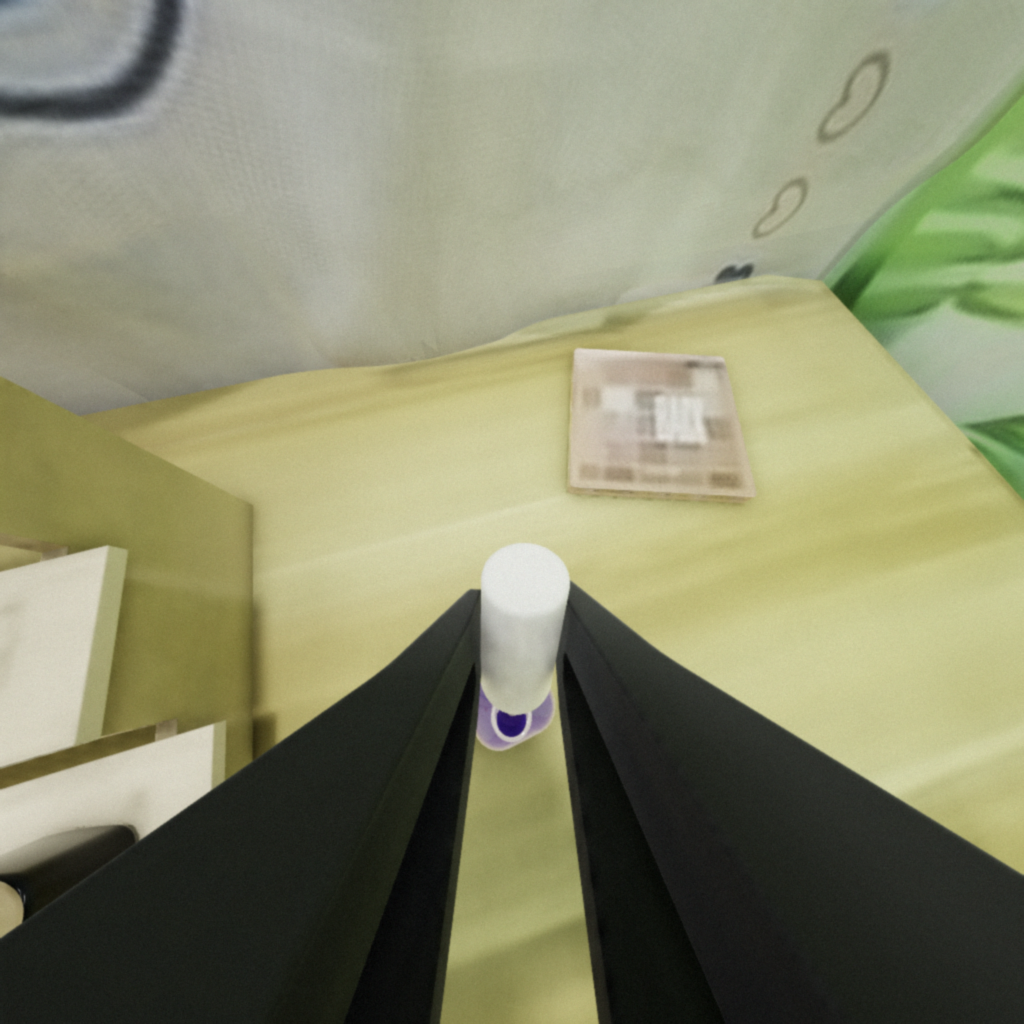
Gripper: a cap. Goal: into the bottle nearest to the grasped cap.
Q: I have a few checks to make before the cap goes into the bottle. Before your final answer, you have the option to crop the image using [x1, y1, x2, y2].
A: [450, 640, 630, 820]
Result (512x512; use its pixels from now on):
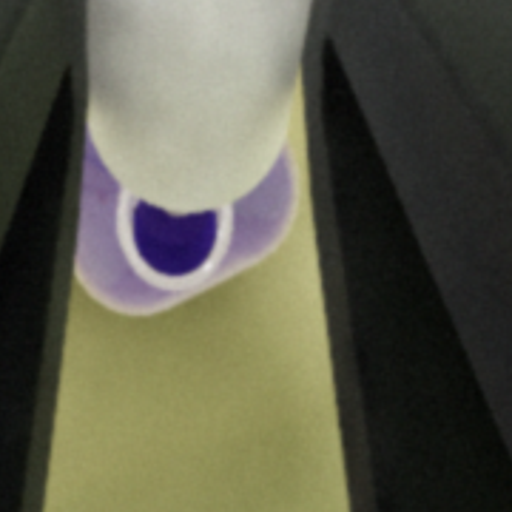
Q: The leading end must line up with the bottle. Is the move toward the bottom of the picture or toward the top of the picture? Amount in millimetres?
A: 3 mm down
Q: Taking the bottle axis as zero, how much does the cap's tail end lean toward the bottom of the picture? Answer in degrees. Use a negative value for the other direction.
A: -26
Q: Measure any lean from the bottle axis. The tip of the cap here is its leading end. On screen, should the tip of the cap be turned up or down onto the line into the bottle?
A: up
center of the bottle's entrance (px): [174, 226]
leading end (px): [177, 199]
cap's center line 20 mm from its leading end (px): [184, 131]
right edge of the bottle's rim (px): [216, 226]
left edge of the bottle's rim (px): [133, 226]
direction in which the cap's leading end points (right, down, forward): [-0.03, 0.73, 0.68]
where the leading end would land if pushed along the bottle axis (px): [177, 192]
